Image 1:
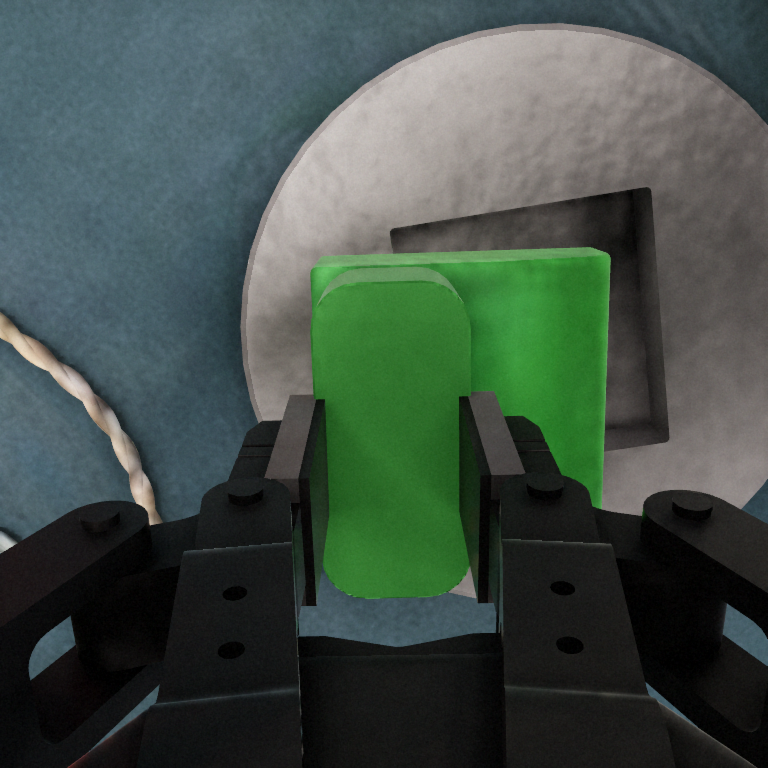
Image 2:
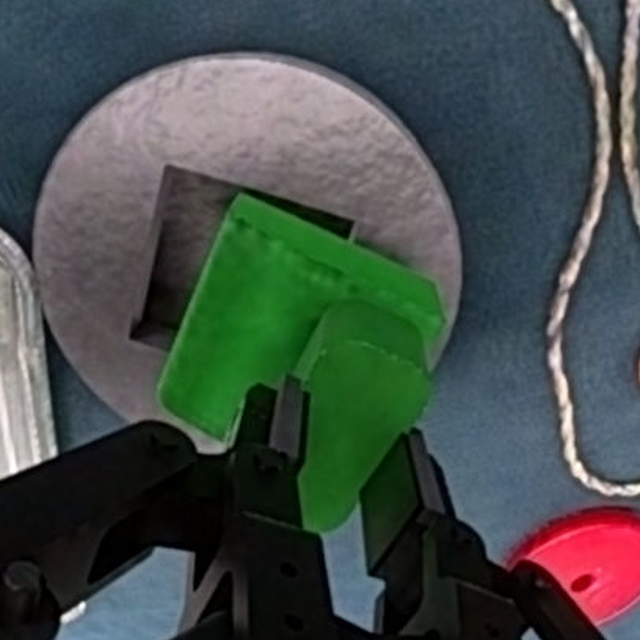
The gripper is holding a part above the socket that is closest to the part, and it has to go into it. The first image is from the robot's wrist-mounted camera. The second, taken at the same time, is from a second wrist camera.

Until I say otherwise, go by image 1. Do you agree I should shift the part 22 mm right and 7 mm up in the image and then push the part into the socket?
Not yet. Turn the part 7 degrees counterclockwise, as seen from its tail end. Then make that move, and push it straight in.
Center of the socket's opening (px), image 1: (534, 339)
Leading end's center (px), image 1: (457, 388)
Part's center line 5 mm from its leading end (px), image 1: (459, 393)
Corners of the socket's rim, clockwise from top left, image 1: (388, 228), (651, 186), (669, 442), (427, 478)
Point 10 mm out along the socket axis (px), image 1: (540, 347)
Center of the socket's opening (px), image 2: (235, 284)
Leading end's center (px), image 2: (295, 326)
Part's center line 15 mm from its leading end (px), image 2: (290, 351)
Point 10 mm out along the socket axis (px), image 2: (229, 295)
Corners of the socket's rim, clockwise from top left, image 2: (165, 162), (360, 222), (298, 392), (128, 339)
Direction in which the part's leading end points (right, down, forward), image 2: [0.07, -0.44, 0.89]
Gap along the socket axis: 24 mm
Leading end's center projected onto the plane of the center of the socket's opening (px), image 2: (301, 295)
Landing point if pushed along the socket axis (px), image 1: (449, 364)
